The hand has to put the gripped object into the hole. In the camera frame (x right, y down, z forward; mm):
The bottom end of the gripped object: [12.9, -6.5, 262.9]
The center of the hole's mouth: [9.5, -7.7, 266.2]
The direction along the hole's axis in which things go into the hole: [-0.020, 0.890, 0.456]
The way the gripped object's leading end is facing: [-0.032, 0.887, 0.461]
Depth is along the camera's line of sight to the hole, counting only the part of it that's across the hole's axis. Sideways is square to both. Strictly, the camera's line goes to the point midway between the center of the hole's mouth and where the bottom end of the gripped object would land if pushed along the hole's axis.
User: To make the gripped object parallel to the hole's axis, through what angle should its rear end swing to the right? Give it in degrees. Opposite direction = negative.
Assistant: -1
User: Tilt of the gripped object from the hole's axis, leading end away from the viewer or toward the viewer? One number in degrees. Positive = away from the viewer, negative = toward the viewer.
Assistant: 0
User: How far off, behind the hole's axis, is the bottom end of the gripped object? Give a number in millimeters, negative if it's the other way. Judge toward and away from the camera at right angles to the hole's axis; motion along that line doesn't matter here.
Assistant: -3
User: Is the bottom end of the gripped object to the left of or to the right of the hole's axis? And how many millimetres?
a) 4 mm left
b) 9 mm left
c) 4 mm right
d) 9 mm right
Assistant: c
